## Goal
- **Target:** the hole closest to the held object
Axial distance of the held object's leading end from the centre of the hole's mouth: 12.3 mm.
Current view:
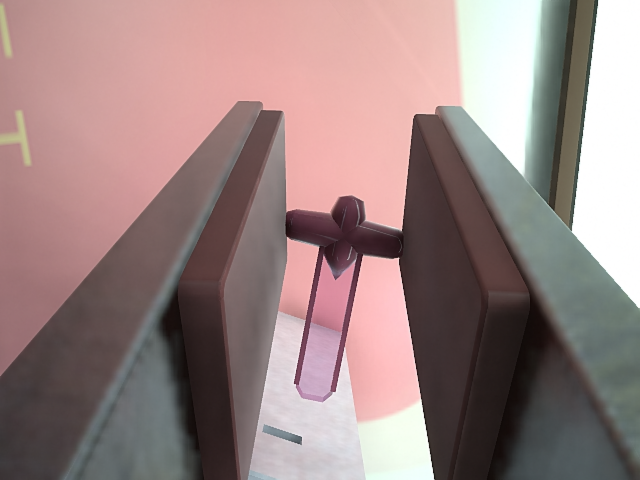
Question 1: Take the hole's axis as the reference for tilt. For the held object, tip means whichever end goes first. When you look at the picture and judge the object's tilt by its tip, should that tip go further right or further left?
The tip should go further left.

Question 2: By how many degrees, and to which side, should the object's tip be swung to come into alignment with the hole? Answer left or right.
9 degrees, left

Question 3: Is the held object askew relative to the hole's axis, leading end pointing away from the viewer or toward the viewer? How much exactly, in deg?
Away, 2°

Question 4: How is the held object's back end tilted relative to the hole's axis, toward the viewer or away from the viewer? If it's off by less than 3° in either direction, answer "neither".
neither

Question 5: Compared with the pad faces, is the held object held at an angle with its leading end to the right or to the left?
Left

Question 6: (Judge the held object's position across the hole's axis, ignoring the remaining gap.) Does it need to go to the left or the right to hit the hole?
left

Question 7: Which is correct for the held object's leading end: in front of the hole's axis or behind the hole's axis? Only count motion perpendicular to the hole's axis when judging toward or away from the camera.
In front

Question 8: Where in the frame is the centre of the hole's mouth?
(282, 434)

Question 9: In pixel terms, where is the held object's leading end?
(312, 397)

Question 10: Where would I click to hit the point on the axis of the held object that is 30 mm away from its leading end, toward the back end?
(350, 203)

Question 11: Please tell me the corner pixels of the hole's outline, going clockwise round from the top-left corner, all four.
(263, 424), (302, 436), (301, 445), (262, 432)

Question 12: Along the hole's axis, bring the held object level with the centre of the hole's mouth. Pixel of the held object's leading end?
(286, 468)

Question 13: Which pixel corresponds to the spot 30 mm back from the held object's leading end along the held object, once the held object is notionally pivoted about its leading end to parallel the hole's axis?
(381, 212)

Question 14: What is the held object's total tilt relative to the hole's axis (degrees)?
9°
